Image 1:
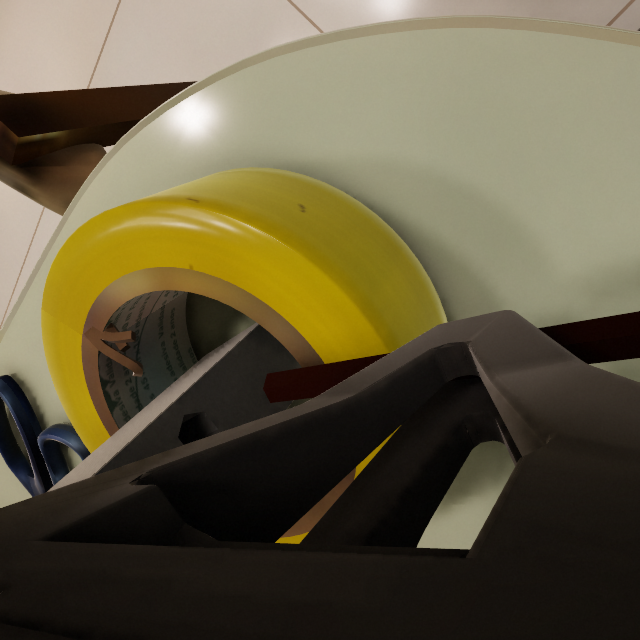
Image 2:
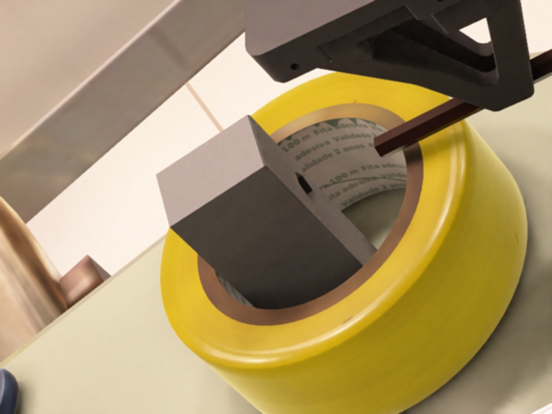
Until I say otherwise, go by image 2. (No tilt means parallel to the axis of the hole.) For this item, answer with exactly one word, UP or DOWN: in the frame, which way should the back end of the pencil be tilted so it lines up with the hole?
UP
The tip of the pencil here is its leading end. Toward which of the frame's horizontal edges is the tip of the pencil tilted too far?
Toward the top edge
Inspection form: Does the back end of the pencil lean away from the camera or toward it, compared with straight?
The back end leans 13° toward the camera.
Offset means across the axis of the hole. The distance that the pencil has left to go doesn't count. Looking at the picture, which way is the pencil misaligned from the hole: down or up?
Down
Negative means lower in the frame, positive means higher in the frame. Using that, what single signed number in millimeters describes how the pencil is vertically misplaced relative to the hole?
-2.1 mm
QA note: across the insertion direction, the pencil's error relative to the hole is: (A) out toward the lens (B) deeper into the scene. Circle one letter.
B
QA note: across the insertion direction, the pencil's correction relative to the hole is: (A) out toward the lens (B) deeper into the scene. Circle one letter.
A
